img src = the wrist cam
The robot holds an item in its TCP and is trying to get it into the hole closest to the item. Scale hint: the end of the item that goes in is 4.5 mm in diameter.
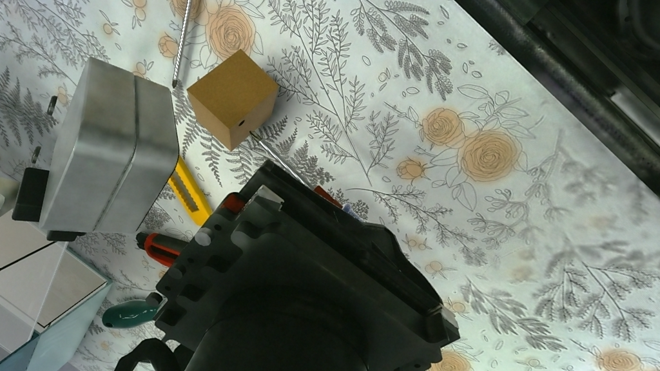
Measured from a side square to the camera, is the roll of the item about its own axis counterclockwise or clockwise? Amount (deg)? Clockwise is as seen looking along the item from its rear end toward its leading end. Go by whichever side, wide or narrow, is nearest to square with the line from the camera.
Hard to tell from this view: probably between 37° clockwise and 32° counterclockwise. I'd look again from closer, or from another side.
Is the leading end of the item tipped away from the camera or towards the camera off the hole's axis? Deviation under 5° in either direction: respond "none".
none
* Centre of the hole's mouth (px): [241, 123]
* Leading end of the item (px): [249, 131]
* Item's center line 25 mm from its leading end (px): [277, 156]
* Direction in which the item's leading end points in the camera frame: [-0.73, -0.68, -0.06]
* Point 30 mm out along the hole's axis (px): [275, 154]
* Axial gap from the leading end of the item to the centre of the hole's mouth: 6.6 mm
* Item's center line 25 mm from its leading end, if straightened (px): [277, 157]
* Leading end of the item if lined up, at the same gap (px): [249, 130]
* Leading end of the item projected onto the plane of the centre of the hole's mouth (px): [242, 124]
